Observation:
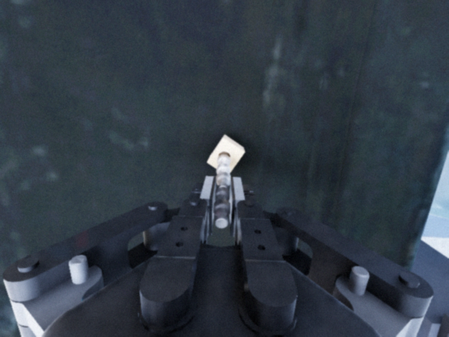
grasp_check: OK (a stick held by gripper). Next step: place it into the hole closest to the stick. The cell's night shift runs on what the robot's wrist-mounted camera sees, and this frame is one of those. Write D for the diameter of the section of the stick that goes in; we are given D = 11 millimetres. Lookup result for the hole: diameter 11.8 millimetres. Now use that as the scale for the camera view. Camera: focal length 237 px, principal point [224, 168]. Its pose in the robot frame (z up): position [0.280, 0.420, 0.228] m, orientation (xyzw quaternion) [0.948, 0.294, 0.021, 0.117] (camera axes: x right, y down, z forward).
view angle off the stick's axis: 26 deg
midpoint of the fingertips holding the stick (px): [222, 194]
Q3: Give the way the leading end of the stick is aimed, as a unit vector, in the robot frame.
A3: [-0.15, 0.21, -0.97]
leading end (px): [223, 160]
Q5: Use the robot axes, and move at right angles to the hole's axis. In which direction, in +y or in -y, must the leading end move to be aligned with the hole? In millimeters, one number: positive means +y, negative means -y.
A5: 0.5
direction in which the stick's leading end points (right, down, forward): [0.02, -0.48, 0.88]
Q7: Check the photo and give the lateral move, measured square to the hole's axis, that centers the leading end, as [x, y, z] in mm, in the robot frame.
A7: [-0.3, 0.5, 0.0]
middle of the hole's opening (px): [224, 158]
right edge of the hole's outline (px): [230, 158]
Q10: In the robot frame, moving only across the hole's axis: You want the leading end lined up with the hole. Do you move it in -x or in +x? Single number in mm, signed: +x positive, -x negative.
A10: -0.3
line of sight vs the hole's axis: 11 deg
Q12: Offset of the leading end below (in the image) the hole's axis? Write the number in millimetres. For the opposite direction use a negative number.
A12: 0.5
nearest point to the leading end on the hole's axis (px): [223, 159]
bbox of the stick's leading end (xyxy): [217, 154, 230, 165]
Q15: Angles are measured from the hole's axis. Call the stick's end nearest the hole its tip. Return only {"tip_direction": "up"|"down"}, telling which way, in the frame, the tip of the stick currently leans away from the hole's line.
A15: {"tip_direction": "up"}
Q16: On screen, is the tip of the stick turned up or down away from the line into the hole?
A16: up
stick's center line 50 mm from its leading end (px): [222, 193]
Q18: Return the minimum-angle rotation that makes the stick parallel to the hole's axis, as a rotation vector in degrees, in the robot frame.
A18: [-12, -9, 0]
